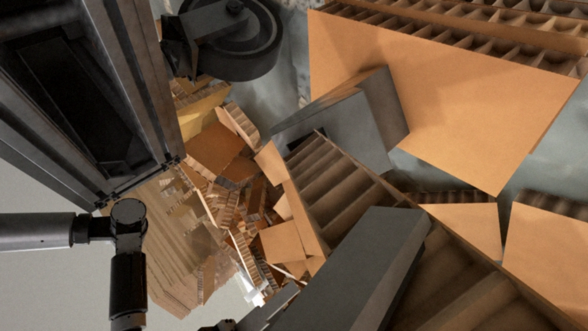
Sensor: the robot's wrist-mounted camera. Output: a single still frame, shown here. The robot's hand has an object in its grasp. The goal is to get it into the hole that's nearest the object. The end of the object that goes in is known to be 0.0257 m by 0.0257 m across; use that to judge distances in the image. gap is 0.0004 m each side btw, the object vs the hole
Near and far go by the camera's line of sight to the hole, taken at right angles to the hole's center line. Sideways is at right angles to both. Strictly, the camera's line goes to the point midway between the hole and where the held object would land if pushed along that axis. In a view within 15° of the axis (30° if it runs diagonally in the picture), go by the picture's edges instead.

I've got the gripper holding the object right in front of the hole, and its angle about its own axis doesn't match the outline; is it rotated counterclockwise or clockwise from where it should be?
It's rotated 12° counterclockwise from where it should be.
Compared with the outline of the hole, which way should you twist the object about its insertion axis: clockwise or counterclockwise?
Twist it clockwise.
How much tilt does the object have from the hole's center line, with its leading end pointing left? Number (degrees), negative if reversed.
+4
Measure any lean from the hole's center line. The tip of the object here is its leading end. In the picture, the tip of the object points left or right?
left
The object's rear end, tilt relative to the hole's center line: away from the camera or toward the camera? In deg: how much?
1° toward
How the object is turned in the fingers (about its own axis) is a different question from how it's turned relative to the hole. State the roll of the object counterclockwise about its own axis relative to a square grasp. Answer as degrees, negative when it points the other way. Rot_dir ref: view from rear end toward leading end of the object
+9
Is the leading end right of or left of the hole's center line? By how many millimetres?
3.2 mm left
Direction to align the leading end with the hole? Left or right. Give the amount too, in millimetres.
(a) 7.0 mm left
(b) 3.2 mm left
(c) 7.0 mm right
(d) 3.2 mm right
d
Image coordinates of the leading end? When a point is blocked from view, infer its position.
[310, 158]
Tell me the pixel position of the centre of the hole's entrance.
[313, 153]
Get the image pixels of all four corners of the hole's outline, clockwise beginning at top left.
[285, 145], [324, 125], [341, 162], [303, 180]
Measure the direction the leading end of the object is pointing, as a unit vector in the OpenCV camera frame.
[-0.16, -0.29, 0.94]
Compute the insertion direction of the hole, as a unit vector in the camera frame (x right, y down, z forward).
[-0.10, -0.33, 0.94]
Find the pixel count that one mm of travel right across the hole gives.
1.6
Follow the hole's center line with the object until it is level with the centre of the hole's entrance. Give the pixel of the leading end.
[309, 155]
